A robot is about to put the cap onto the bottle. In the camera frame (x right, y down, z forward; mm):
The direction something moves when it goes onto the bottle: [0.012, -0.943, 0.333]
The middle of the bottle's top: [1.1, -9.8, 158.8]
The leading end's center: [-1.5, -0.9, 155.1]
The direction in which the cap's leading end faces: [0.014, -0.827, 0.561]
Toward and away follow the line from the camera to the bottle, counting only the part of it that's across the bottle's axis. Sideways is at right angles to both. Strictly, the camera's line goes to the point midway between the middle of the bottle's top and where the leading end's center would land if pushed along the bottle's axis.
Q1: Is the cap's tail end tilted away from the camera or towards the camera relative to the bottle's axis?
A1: Towards
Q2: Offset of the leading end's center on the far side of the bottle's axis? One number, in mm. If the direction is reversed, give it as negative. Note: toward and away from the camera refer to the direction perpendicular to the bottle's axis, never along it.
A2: -0.5
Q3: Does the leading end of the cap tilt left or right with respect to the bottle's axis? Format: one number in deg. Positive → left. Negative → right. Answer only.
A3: -0.2
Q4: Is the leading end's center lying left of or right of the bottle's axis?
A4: Left
